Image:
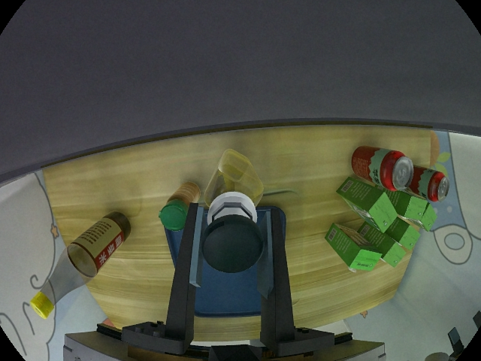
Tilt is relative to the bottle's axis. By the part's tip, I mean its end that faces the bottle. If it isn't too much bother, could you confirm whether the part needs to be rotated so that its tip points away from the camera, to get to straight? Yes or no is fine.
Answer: No
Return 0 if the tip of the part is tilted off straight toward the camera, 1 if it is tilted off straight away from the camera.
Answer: 1
